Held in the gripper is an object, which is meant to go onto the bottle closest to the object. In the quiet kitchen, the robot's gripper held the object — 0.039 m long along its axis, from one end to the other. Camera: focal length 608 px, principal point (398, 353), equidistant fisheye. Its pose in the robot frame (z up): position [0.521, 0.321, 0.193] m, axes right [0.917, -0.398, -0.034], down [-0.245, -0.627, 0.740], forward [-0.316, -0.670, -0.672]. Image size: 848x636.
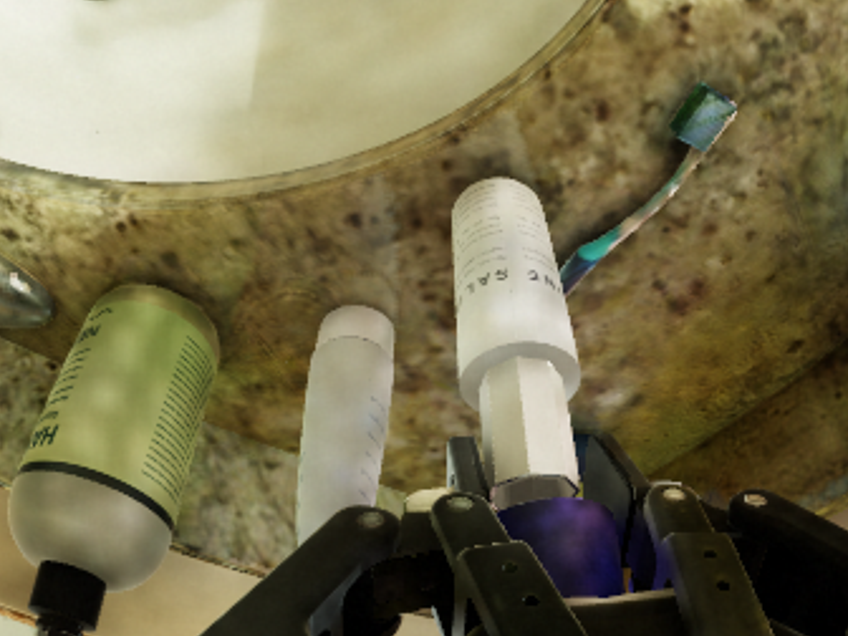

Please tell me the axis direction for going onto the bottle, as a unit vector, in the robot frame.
[0.00, 0.00, -1.00]
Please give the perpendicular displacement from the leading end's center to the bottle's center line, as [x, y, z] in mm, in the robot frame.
[-1.0, 6.8, 0.0]
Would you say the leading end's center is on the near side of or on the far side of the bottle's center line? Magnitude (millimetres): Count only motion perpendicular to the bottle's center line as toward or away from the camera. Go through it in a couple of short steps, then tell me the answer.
Leading end at (545, 530), bottle at (533, 496)
Gap along the axis ≈ 6.6 mm
Pushed straight on, it lands at (542, 507)
Its miss has a component of 11.9 px to the far side
Scale that way ≈ 1.83 px/mm
Offset = 11.9 / 1.83 = 6.5 mm
So: 6.5 mm to the far side
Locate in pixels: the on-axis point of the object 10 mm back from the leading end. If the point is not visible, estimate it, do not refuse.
(549, 566)
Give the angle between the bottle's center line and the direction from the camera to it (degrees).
62
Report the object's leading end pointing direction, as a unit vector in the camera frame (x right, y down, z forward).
[0.02, -0.73, 0.68]
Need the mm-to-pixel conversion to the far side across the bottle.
1.9
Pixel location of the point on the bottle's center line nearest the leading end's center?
(535, 520)
